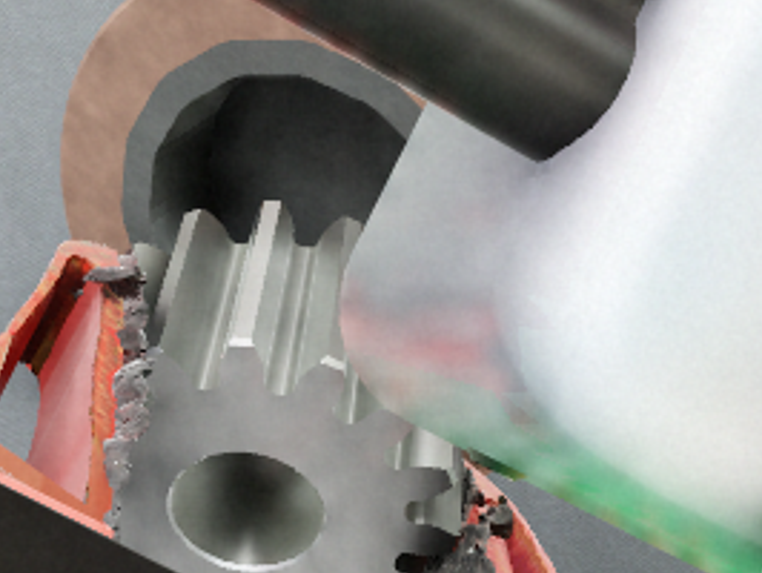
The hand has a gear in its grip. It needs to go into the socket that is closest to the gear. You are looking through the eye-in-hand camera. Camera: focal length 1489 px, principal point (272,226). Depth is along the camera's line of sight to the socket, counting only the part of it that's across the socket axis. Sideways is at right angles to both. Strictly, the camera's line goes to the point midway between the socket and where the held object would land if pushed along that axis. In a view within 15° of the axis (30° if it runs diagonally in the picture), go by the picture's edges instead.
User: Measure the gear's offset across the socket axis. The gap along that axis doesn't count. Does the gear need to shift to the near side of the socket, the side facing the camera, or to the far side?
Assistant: far
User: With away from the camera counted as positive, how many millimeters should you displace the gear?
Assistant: 2.5 mm
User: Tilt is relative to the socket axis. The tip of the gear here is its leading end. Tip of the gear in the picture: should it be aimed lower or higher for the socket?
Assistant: lower
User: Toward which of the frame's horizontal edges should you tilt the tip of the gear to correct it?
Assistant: Toward the bottom edge
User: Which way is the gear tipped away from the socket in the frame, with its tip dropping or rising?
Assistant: rising
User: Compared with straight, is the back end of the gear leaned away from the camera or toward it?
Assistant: Toward the camera
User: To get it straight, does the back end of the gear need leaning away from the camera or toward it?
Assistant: Away from the camera
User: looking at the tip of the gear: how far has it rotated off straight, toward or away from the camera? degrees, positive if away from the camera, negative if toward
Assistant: +11°
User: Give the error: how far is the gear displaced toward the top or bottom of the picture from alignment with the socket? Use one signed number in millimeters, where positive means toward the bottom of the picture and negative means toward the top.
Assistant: +8.2 mm
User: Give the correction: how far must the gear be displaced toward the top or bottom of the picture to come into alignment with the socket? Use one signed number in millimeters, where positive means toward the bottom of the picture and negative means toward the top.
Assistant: -8.2 mm
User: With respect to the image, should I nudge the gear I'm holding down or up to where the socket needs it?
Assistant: up
